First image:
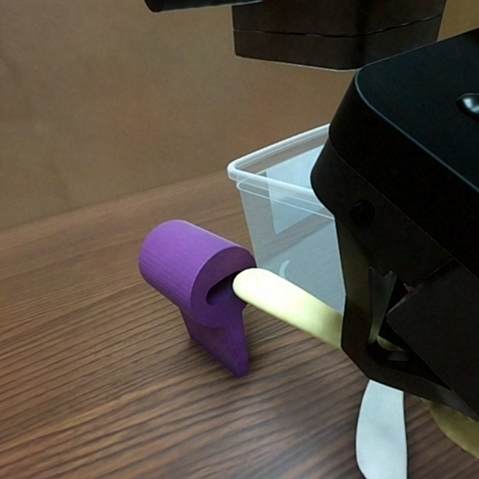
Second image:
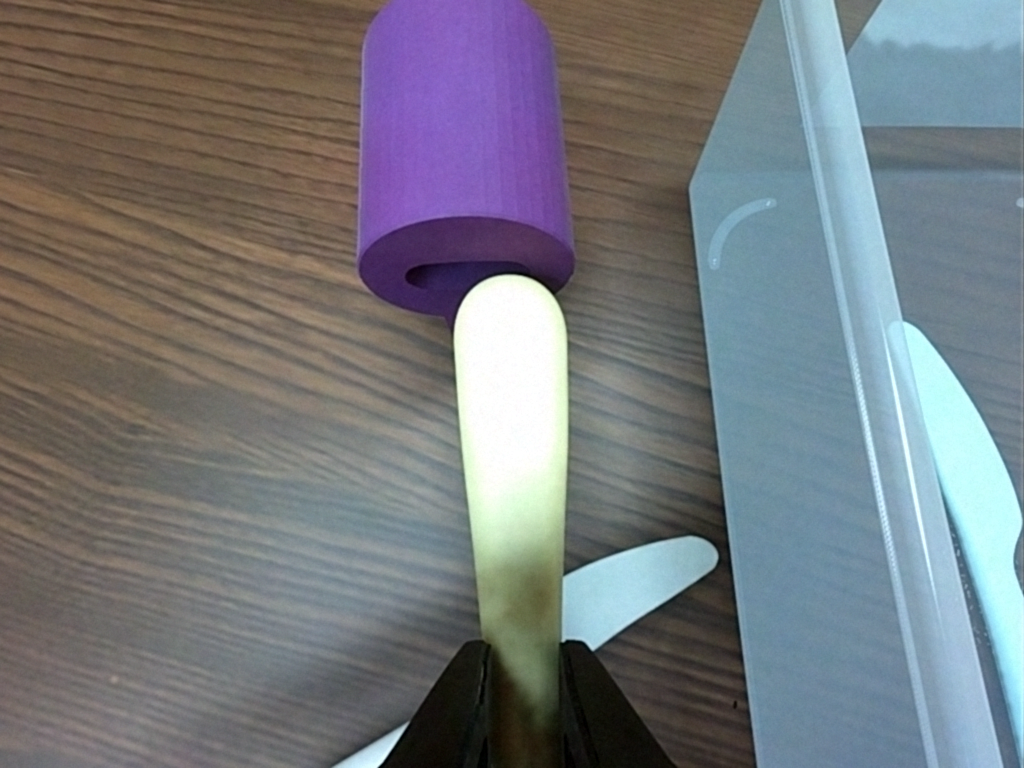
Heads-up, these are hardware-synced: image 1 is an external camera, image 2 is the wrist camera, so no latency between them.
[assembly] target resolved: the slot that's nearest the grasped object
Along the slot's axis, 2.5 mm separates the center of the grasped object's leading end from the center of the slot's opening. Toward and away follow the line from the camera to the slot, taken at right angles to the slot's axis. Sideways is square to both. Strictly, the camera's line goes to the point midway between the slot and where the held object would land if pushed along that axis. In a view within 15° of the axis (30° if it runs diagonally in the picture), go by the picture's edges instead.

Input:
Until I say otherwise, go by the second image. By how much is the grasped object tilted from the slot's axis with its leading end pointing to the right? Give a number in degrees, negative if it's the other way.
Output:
1

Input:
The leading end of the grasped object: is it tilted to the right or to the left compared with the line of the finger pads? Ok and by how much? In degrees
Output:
Left, 2°

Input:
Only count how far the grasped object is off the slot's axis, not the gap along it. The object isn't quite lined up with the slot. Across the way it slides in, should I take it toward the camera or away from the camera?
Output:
away

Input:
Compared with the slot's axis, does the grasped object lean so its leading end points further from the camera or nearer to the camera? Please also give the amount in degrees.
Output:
Further, 1°

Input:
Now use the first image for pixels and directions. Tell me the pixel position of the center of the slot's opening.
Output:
(226, 287)

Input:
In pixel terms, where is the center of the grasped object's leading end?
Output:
(240, 276)

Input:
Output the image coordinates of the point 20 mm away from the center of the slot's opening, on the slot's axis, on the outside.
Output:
(252, 303)

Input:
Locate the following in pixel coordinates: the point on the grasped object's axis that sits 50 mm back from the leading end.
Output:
(317, 318)

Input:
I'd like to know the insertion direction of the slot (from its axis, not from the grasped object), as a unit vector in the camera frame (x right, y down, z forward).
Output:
[-0.66, -0.29, 0.69]

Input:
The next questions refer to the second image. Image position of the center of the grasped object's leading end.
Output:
(507, 277)

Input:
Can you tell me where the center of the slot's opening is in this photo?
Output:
(468, 276)

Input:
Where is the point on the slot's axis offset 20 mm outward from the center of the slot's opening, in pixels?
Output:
(471, 364)

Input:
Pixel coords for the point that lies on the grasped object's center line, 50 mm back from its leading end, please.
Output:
(519, 526)

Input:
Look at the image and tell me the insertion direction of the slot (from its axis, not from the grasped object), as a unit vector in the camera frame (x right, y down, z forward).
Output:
[-0.05, -0.96, 0.28]

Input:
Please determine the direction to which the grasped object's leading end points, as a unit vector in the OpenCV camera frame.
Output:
[-0.05, -0.96, 0.29]

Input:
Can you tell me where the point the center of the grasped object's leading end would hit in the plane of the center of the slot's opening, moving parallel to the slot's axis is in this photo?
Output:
(506, 266)

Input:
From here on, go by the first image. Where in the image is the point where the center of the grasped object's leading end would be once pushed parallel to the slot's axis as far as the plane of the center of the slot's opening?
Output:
(237, 274)
